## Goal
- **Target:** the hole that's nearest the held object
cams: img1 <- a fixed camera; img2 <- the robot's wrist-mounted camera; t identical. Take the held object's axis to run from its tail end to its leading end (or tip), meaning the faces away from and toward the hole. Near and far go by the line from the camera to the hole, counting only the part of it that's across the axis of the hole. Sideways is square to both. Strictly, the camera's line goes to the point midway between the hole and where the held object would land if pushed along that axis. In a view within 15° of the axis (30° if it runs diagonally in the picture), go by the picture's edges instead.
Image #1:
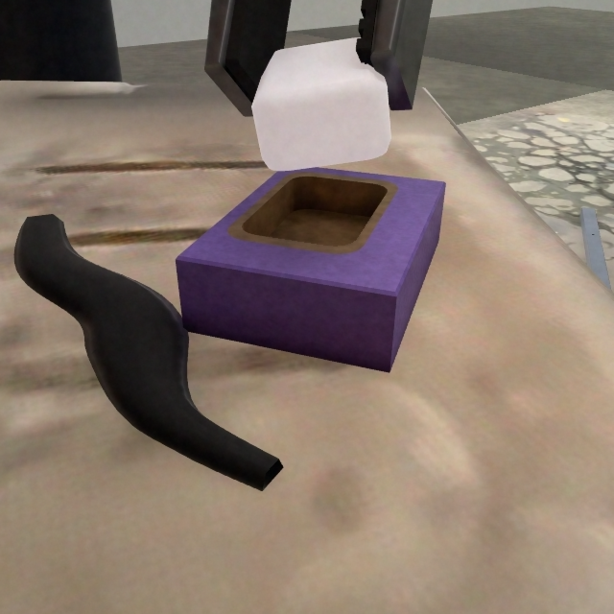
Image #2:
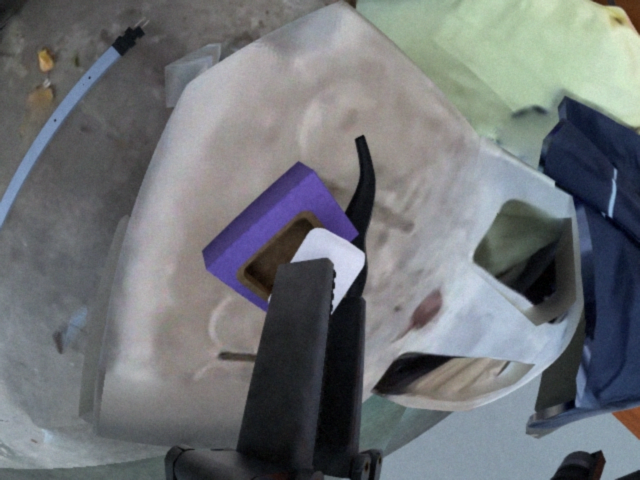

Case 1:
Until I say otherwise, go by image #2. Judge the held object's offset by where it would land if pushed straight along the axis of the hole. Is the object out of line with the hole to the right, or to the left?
right

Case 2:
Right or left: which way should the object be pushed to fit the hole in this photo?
It should be pushed to the left.

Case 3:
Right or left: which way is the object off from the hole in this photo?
It's off to the right.

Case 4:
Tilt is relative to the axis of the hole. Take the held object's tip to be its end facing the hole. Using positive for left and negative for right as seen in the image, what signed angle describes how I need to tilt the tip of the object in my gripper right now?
-7°

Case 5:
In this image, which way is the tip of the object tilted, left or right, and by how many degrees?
Left, 7 degrees

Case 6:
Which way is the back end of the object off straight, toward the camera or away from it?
Away from the camera, by 7°.

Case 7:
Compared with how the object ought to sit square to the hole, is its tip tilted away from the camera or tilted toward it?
Toward it

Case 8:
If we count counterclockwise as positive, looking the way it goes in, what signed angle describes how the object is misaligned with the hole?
17°

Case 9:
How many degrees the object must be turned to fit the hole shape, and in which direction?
17° clockwise

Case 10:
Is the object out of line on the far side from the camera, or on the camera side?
On the camera side, 3.5 mm.

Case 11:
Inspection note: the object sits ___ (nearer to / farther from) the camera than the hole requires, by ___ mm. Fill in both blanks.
Nearer to, 3.5 mm
